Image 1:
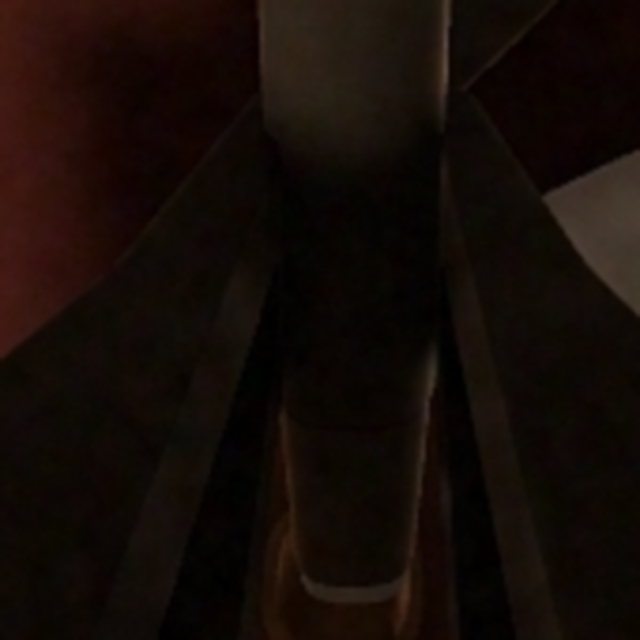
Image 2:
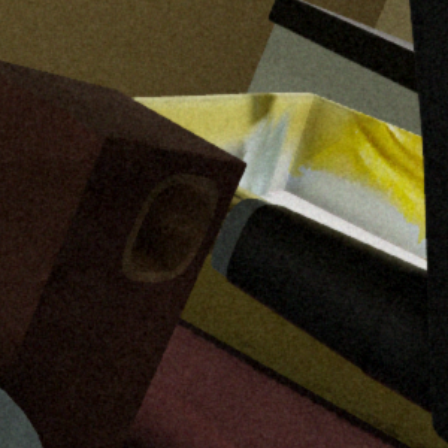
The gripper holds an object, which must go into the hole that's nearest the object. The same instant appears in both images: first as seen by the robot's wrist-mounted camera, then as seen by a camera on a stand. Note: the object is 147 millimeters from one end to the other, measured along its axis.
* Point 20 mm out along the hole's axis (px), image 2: [277, 297]
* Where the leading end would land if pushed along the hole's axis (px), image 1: [344, 623]
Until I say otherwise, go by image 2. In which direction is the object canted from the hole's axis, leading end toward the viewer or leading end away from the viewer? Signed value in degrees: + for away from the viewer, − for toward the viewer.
-5
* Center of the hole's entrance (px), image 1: [343, 578]
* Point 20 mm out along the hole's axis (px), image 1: [363, 438]
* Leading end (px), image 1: [355, 551]
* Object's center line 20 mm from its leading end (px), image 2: [360, 301]
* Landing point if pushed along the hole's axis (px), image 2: [182, 199]
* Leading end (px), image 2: [236, 233]
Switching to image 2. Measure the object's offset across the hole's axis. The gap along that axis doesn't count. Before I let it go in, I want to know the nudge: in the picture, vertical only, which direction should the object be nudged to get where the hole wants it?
Down
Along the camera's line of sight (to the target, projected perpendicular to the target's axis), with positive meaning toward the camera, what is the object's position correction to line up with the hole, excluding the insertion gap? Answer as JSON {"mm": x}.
{"mm": -1.6}
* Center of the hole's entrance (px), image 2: [171, 229]
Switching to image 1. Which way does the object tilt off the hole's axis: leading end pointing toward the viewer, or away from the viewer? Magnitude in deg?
Away, 2 degrees
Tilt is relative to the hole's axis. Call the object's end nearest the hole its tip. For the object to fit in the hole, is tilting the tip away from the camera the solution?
No
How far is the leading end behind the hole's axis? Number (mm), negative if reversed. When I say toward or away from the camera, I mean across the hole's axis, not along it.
-4.5
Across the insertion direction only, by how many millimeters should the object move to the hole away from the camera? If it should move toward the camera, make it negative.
+4.5 mm
